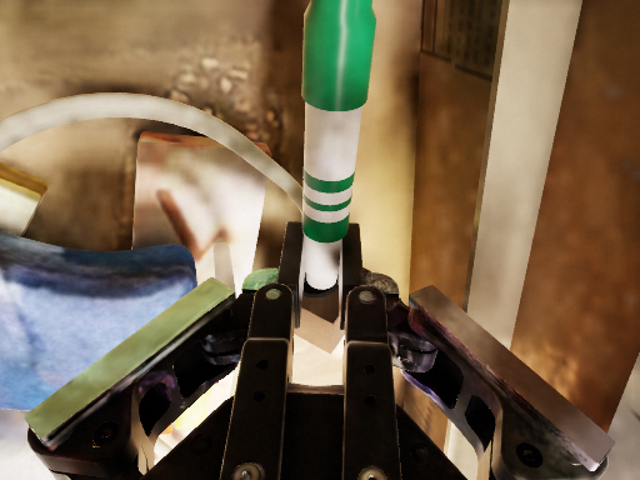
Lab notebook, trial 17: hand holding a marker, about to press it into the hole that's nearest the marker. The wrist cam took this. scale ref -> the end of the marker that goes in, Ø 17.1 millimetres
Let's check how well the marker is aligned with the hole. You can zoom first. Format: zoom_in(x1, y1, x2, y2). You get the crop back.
zoom_in(240, 150, 420, 330)
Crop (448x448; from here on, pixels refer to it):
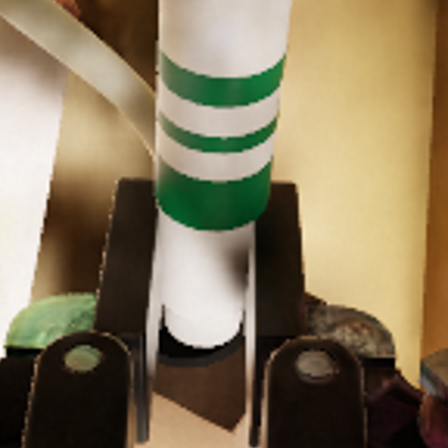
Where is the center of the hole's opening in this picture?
[185, 315]
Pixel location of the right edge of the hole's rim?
[240, 317]
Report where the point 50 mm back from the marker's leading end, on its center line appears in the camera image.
[219, 80]
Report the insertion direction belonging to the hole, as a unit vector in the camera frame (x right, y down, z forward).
[-0.03, 0.71, 0.70]
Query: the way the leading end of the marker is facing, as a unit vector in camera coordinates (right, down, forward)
[-0.05, 0.72, 0.70]
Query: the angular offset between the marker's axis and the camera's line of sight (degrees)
41°
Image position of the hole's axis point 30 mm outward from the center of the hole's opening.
[188, 187]
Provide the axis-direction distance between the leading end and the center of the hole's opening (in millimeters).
1.9 mm
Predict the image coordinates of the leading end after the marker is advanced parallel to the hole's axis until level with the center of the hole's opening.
[202, 324]
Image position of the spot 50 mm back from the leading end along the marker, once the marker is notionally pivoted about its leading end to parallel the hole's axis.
[212, 82]
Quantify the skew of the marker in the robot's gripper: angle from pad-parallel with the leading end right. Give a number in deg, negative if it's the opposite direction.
-2
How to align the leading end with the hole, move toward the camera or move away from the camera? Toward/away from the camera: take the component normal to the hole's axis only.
away
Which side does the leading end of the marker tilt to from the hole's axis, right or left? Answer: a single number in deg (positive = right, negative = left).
-1
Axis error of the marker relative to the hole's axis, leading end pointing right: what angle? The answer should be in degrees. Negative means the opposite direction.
-1
